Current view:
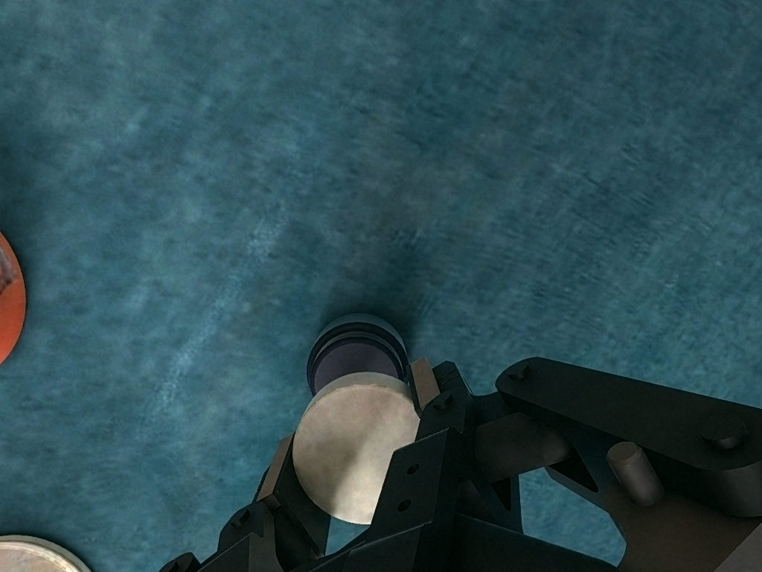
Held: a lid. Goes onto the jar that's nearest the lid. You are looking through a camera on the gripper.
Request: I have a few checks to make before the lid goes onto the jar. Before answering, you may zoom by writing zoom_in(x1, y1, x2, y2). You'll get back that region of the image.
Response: zoom_in(200, 270, 500, 570)
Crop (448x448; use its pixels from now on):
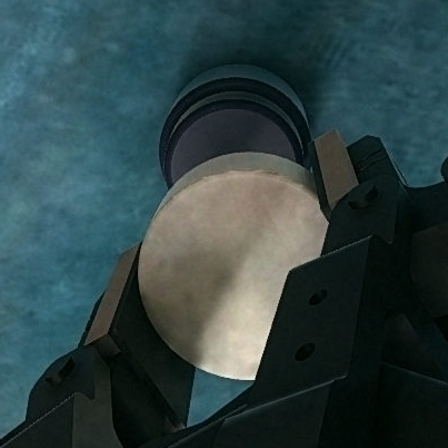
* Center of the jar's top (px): (233,170)
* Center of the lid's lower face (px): (250,250)
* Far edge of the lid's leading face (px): (243,346)
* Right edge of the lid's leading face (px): (352,258)
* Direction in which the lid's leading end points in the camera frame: [0.03, -0.11, 0.99]
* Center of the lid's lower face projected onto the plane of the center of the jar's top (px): (252,185)
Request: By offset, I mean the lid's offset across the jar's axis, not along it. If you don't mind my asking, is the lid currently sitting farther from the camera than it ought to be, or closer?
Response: farther
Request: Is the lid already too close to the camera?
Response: No
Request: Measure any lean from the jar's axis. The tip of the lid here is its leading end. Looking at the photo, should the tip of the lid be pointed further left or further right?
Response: It should be pointed further left.
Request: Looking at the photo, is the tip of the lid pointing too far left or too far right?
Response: It's pointing too far right.
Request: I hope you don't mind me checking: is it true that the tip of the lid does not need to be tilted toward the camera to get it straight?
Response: No
